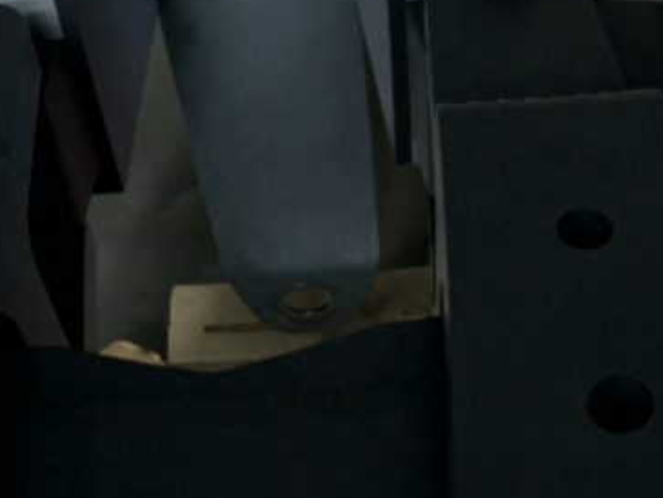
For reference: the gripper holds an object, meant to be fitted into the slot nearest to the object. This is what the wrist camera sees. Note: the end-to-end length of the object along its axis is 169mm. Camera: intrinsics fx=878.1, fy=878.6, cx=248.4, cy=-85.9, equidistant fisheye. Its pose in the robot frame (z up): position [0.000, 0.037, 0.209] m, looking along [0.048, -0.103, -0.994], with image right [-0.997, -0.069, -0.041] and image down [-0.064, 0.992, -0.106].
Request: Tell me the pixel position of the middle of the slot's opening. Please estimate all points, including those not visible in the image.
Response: [264, 326]

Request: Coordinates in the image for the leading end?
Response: [313, 331]

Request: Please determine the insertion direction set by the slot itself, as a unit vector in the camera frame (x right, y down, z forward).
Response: [0.09, 0.88, 0.48]

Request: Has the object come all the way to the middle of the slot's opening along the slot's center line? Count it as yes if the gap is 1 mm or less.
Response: Yes

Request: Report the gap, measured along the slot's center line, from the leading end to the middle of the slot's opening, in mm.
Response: 1 mm

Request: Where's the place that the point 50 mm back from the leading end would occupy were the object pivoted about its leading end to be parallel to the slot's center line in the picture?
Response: [298, 138]

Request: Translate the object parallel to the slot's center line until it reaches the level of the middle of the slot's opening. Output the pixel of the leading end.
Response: [313, 333]

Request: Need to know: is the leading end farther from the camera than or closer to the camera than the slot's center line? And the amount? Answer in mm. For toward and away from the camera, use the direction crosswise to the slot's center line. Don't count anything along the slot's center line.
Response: Closer, 3 mm

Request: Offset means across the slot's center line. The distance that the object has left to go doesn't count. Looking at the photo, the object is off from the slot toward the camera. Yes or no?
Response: Yes

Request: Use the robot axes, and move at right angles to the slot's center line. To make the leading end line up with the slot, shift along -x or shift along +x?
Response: +x

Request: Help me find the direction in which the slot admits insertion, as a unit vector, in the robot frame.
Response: [-0.12, 0.81, -0.57]

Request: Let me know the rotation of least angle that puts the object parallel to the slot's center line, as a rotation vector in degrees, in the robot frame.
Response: [1, -2, -2]

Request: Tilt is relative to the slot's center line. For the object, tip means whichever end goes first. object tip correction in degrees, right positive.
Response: -3

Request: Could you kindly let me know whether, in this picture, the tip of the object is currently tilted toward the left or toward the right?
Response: The tip is tilted toward the right.

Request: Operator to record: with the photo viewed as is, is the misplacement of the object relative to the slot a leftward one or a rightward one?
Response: Rightward

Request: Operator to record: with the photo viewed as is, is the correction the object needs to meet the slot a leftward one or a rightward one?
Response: Leftward
